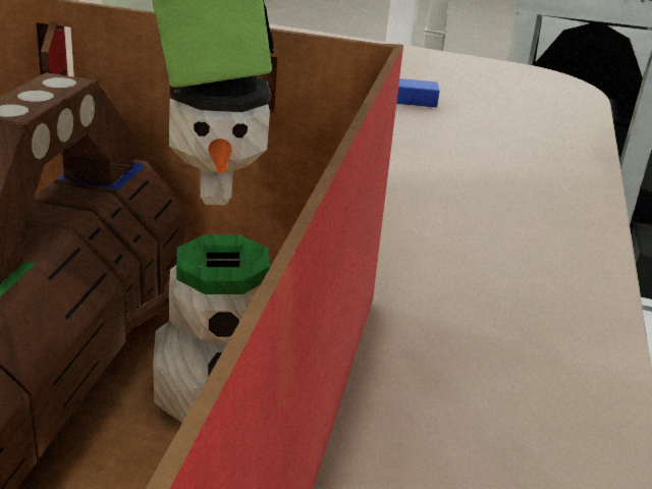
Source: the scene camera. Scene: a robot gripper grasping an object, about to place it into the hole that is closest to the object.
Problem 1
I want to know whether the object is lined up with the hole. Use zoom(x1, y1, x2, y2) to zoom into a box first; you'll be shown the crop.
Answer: zoom(110, 70, 360, 320)
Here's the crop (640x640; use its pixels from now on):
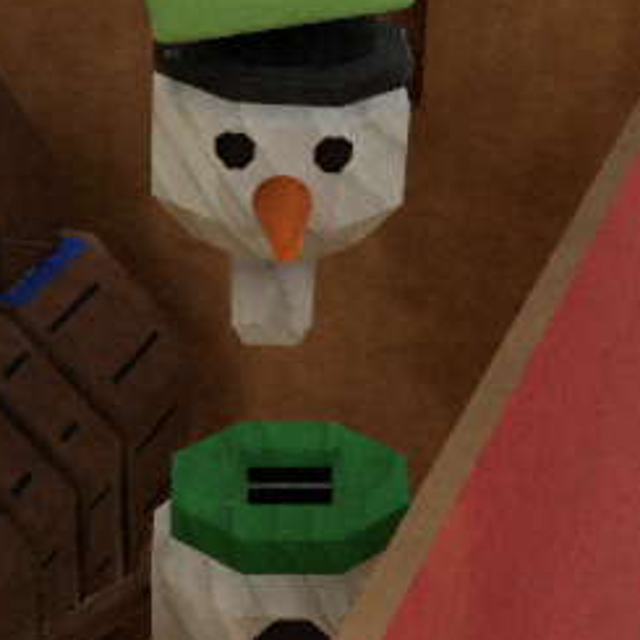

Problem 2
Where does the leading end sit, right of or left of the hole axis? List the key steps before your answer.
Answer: Leading end at [269, 334], hole at [290, 477]
Gap along the axis ≈ 16.8 mm
Pushed straight in, it lands at [267, 476]
Its miss has a component of 23.7 px left
Scale that way ≈ 9.49 px/mm
Offset = 23.7 / 9.49 = 2.5 mm
Final answer: left

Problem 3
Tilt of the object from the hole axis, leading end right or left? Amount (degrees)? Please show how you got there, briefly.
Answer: Leading end at [269, 334]
30 mm back along its center line: [282, 52]
If it were straight, that would be at [273, 51]
The difference has a component of 8.6 px right
At about 10.58 px/mm, that's 8.6 / 10.58 = 0.8 mm
Its tail end leans asin(0.8 / 30) = 2° that way, so its leading end points left
Final answer: 2 degrees left
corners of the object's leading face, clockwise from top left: [235, 318], [300, 320], [303, 349], [236, 348]
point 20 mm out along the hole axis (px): [294, 306]
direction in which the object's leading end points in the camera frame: [-0.11, 0.87, 0.48]
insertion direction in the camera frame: [-0.08, 0.87, 0.48]
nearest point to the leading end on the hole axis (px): [293, 335]
